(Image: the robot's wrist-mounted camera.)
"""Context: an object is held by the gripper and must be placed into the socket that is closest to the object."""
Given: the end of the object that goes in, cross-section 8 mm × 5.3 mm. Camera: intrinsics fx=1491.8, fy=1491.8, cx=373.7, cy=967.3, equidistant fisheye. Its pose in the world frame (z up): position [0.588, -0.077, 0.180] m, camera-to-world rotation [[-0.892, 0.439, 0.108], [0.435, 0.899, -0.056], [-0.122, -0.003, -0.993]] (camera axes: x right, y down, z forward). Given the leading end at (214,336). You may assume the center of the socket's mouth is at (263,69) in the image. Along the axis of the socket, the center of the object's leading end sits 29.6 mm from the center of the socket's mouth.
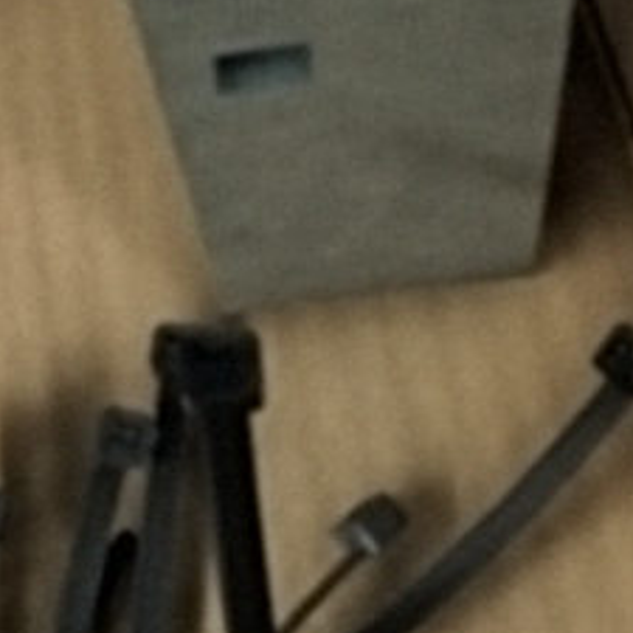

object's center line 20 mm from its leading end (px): (268,531)
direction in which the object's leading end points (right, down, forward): [-0.26, -0.96, 0.03]
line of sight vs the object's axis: 63°
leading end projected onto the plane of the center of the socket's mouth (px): (188,78)
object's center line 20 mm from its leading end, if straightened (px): (236,539)
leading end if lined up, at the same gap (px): (294,326)

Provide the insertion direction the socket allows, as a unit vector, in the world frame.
[-0.32, -0.95, 0.00]

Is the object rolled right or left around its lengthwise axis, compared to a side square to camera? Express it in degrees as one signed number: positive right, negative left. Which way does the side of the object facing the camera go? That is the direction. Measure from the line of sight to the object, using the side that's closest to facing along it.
1

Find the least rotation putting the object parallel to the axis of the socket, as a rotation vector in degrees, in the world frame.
[0, 0, -8]

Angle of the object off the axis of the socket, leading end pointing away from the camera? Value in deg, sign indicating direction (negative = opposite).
1

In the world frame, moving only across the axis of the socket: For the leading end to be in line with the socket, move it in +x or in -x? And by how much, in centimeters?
-x, 0.69 cm

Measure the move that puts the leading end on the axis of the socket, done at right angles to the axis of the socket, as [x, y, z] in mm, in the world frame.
[-6.9, 2.4, -1.0]

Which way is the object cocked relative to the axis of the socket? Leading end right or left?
left
